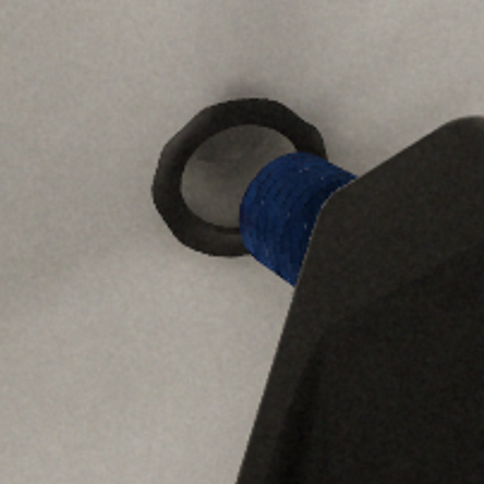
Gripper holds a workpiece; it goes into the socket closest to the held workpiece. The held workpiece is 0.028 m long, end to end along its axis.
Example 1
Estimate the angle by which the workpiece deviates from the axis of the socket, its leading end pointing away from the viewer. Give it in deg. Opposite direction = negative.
+13

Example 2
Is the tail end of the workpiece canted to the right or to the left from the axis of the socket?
right

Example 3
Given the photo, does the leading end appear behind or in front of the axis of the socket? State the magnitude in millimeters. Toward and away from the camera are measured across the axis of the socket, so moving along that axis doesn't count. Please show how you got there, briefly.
Leading end at (289, 209), socket at (242, 180)
Gap along the axis ≈ 3.7 mm
Pushed straight in, it lands at (279, 181)
Its miss has a component of 13.8 px away from the viewer
Scale that way ≈ 11.9 px/mm
Offset = 13.8 / 11.9 = 1.2 mm
Answer: 1.2 mm behind
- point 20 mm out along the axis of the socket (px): (296, 361)
